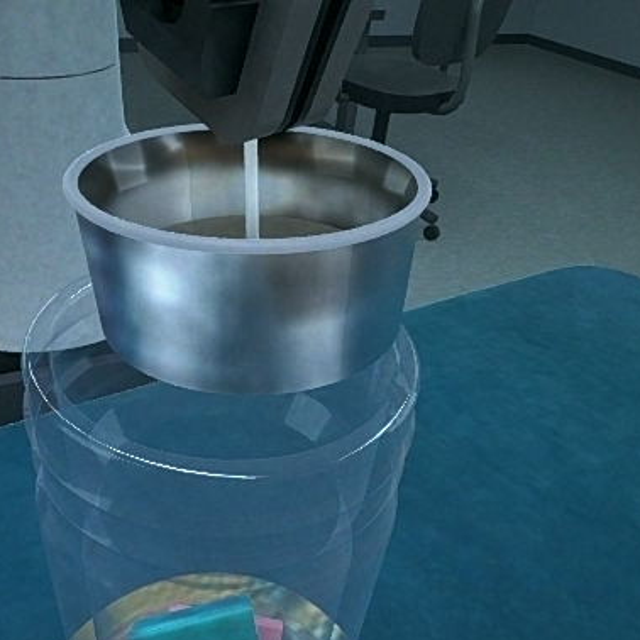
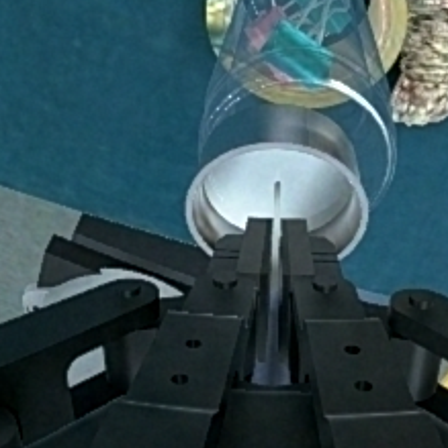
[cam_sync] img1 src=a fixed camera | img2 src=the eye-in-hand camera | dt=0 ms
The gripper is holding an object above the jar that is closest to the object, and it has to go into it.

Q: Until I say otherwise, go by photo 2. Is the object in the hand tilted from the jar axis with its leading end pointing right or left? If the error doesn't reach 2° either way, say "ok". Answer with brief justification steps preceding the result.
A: Leading end at [278, 168]
30 mm back along its center line: [275, 239]
If it were straight, that would be at [273, 231]
The difference has a component of 2.5 px right
At about 3.79 px/mm, that's 2.5 / 3.79 = 0.7 mm
Its tail end leans asin(0.7 / 30) = 1° that way, so its leading end points left
=> ok
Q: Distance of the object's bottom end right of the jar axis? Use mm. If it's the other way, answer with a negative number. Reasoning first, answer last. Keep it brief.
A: Leading end at [278, 168], jar at [297, 163]
Gap along the axis ≈ 2.7 mm
Pushed straight in, it lands at [278, 164]
Its miss has a component of 18.4 px left
Scale that way ≈ 3.26 px/mm
Offset = 18.4 / 3.26 = 5.6 mm
=> -5.6
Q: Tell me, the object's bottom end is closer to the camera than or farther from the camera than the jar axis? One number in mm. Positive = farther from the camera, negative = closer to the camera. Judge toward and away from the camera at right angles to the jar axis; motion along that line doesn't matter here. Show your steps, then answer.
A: Photo 2: leading end at [278, 168], jar at [297, 163]
Photo 1: leading end at [253, 307], jar at [230, 335]
Let g be the gap along the axis, d the offset away from photo 2's camera, and s the offset to the right in photo 2
s ≈ -5.6 mm
In photo 2 it looks 1.7 mm out along the axis: 0.55 g + 0.84 d + 0.02 s = 1.7
In photo 1 it looks 4.7 mm out along the axis: 0.83 g + 0.38 d - 0.41 s = 4.7
Solving: g = 2.7 mm, d = 0.4 mm
=> +0.4
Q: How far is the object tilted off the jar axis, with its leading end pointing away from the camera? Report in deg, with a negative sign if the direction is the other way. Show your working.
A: Leading end at [278, 168]
30 mm back along its center line: [275, 239]
If it were straight, that would be at [273, 231]
The difference has a component of 7.4 px farther from the camera
At about 2.89 px/mm, that's 7.4 / 2.89 = 2.6 mm
Its tail end leans asin(2.6 / 30) = 5° that way, so its leading end points closer to the camera
=> -5
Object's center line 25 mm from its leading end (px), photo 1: [250, 147]
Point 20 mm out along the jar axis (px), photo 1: [236, 215]
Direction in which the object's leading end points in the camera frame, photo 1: [-0.04, 0.79, 0.61]
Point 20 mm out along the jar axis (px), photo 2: [296, 202]
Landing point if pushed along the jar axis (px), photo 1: [252, 322]
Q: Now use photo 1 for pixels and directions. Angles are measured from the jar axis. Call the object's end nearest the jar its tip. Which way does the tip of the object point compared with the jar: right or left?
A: Right
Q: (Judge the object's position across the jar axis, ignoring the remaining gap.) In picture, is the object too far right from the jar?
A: Yes
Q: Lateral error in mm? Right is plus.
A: 3.4 mm
